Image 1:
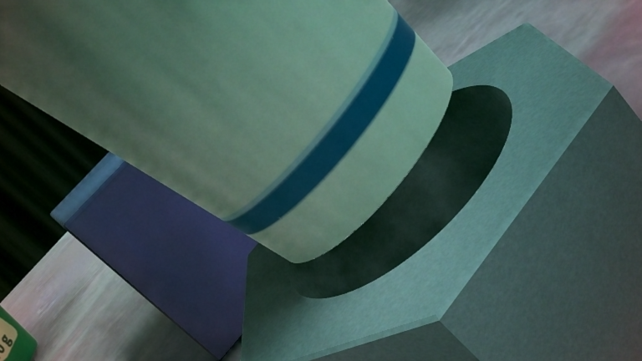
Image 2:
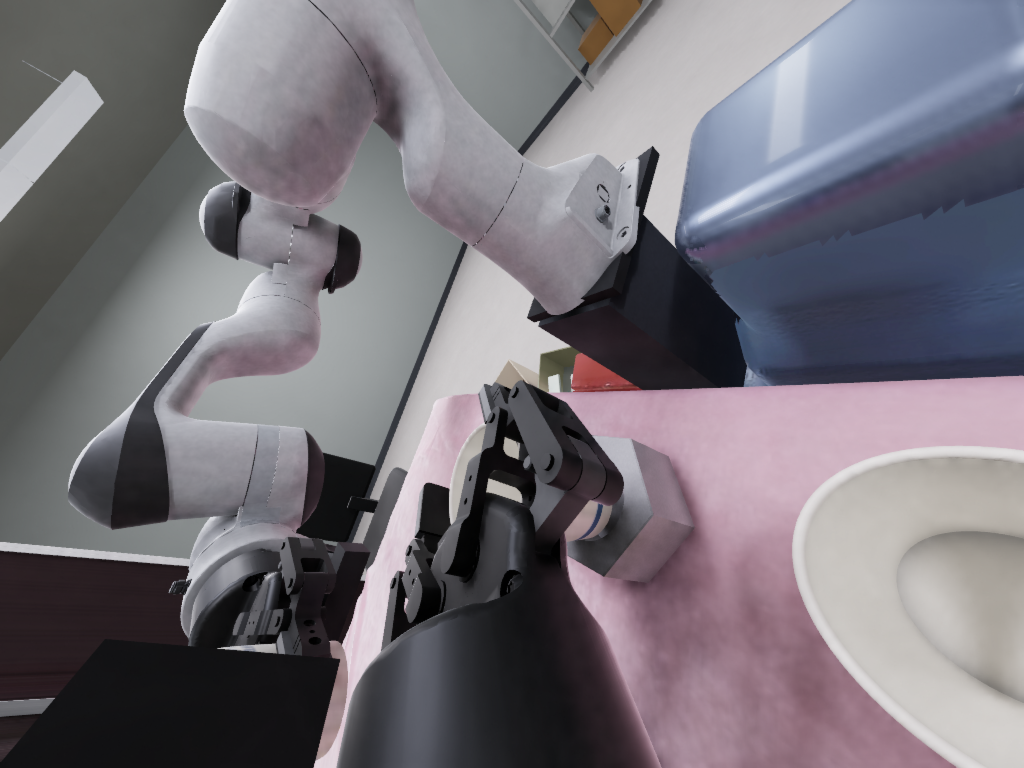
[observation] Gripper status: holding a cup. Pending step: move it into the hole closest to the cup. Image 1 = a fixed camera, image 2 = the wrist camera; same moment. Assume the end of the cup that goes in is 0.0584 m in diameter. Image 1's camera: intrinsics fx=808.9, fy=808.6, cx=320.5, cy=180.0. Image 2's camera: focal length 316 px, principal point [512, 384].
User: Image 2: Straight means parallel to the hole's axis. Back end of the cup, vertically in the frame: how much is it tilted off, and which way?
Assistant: 6°, down
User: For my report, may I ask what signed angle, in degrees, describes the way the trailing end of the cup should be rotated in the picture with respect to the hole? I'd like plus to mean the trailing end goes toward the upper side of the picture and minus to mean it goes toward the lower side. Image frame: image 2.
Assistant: +6°
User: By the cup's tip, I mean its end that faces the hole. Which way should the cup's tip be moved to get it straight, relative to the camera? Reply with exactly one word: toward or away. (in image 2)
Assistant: toward
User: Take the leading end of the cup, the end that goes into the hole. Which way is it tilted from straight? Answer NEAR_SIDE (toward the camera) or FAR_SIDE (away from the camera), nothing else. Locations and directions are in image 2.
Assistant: FAR_SIDE
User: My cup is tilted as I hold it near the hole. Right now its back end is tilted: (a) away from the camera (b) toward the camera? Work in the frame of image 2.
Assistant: b
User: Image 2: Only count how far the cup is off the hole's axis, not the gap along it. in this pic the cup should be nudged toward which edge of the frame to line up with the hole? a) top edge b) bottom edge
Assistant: a
